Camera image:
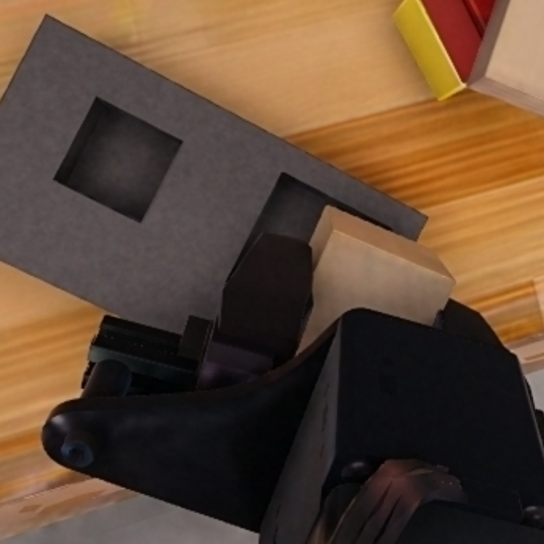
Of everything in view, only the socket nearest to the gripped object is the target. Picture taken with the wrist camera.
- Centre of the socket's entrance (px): x=310, y=257
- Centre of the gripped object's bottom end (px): x=356, y=280
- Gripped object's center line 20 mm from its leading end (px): x=364, y=303
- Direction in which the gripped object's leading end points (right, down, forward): [-0.12, -0.26, 0.96]

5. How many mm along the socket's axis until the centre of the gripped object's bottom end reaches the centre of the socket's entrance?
Can't tell exactly when looking along the axis: roughly 3 to 26 mm. A side view would help.
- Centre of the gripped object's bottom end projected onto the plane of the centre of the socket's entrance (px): x=351, y=278

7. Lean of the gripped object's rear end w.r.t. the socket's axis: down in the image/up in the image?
Down

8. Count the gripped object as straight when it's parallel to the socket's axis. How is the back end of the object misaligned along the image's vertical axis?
Tilted down

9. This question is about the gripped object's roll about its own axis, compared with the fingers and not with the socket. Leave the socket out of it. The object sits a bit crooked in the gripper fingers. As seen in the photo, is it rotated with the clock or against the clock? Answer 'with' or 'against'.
with

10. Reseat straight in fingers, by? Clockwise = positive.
-6°

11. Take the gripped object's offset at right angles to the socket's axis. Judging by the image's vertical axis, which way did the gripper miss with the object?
Down

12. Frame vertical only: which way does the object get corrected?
Toward the top

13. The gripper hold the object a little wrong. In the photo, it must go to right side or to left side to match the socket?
Left side

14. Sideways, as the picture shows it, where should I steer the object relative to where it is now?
Further left
